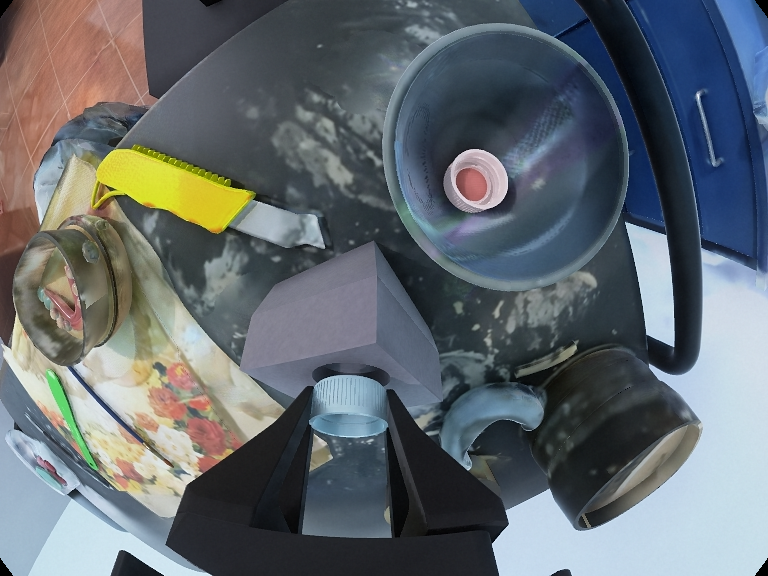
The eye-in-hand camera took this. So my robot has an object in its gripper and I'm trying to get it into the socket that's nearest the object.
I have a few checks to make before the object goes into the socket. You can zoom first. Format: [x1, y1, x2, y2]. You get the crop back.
[280, 310, 450, 480]
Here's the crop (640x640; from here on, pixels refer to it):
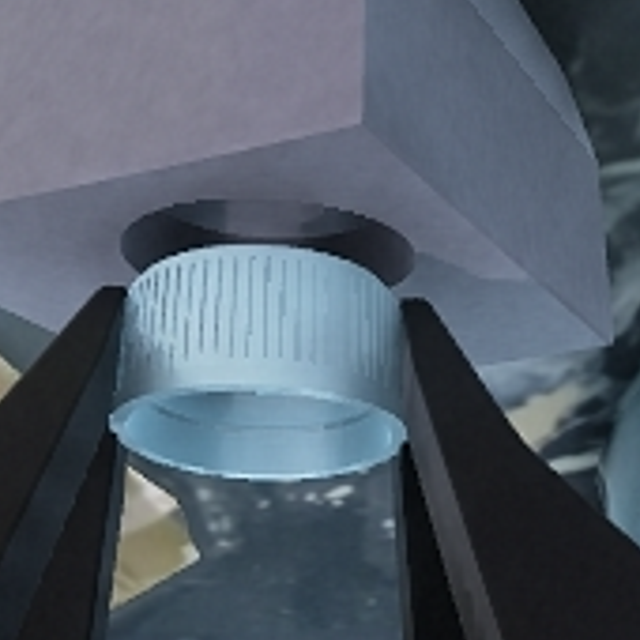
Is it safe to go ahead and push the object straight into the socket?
Not yet. Swing the object's tail end 6 degrees away from the camera, pivoting on its leading end. Then slide it straight in.
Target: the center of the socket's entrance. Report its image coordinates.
[267, 258]
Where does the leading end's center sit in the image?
[262, 303]
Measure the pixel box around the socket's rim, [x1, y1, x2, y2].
[120, 197, 416, 307]
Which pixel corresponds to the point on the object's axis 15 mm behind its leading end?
[258, 428]
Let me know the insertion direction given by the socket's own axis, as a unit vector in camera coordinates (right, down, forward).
[-0.01, -0.79, 0.61]
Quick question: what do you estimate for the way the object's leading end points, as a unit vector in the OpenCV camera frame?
[-0.02, -0.73, 0.69]
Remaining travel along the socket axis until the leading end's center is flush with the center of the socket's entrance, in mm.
5 mm
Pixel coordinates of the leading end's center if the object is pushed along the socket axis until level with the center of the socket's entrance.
[264, 258]
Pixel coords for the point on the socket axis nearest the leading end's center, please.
[265, 303]
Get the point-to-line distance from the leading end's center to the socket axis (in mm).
0 mm
